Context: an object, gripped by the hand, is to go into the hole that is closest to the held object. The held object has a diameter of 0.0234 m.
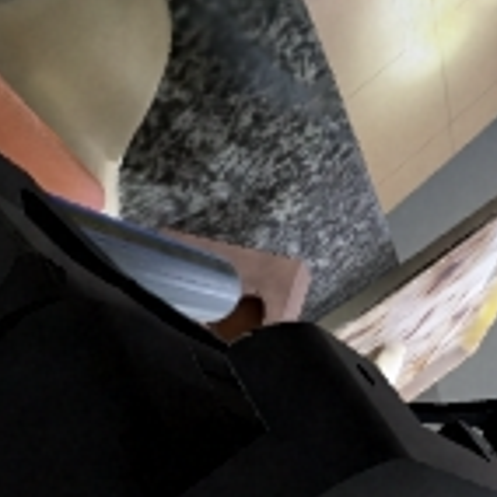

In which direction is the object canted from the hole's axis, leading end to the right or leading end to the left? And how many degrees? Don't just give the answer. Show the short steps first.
Leading end at (210, 288)
50 mm back along its center line: (147, 272)
If it were straight, that would be at (160, 236)
The difference has a component of 14.5 px to the left
At about 3.21 px/mm, that's 14.5 / 3.21 = 4.5 mm
Its rear end leans asin(4.5 / 50) = 5° that way, so its leading end points to the right
Answer: 5° right
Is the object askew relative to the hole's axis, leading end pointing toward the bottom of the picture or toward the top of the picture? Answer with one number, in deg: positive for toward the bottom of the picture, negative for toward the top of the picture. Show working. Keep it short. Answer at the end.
Leading end at (210, 288)
50 mm back along its center line: (147, 272)
If it were straight, that would be at (160, 236)
The difference has a component of 33.0 px toward the bottom of the picture
At about 3.16 px/mm, that's 33.0 / 3.16 = 10.4 mm
Its rear end leans asin(10.4 / 50) = 12° that way, so its leading end points toward the top of the picture
Answer: -12
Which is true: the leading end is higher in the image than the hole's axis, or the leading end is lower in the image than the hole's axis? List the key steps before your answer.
Leading end at (210, 288), hole at (235, 312)
Gap along the axis ≈ 40.7 mm
Pushed straight in, it lands at (240, 319)
Its miss has a component of 7.0 px toward the bottom of the picture
Scale that way ≈ 2.35 px/mm
Offset = 7.0 / 2.35 = 3.0 mm
Answer: Lower
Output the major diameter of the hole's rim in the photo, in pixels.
62
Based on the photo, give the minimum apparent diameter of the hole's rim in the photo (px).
57
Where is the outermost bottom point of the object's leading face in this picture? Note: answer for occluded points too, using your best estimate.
(214, 321)
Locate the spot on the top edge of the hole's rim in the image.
(234, 283)
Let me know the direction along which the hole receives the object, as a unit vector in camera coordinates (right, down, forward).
[0.34, 0.49, 0.80]
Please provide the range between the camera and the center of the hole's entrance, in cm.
29.8 cm
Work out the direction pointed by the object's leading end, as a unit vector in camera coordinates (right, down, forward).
[0.42, 0.28, 0.86]
